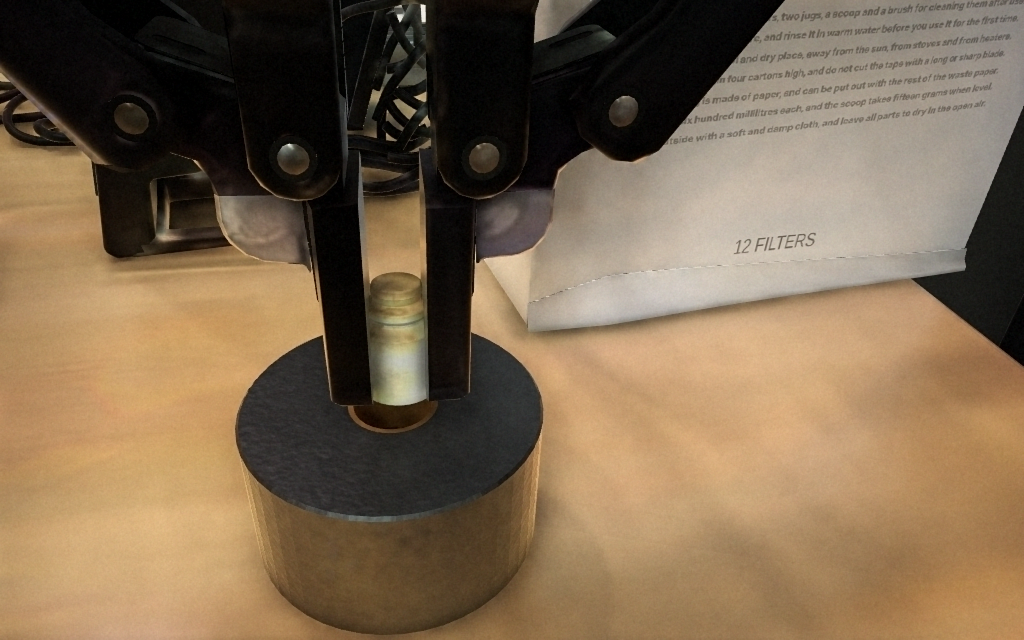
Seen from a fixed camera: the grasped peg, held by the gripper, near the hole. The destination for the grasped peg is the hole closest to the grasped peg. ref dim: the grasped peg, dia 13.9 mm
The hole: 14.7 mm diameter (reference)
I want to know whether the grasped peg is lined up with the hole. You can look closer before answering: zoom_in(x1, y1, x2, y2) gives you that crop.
zoom_in(260, 250, 510, 500)
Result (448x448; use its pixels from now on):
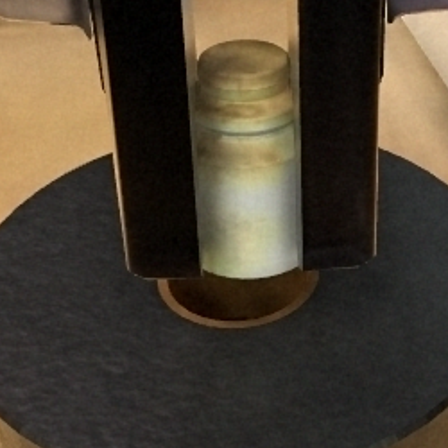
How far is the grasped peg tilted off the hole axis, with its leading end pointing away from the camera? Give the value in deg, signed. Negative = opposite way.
-6.4
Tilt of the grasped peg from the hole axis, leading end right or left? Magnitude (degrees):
Left, 0.4°
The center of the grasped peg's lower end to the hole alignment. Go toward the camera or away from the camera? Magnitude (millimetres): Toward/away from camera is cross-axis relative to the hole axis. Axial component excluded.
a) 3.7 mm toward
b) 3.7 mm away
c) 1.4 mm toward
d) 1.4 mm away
b
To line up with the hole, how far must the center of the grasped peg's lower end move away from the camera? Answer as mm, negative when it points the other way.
+3.7
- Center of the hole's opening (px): [238, 274]
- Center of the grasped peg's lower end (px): [252, 244]
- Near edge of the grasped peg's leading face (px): [254, 282]
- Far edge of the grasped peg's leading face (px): [249, 209]
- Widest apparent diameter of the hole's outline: 142 px
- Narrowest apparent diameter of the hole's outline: 90 px
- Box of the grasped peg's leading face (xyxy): [183, 209, 320, 282]
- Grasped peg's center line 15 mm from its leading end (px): [246, 110]
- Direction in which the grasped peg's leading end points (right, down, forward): [-0.03, 0.89, 0.46]
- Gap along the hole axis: 6.7 mm
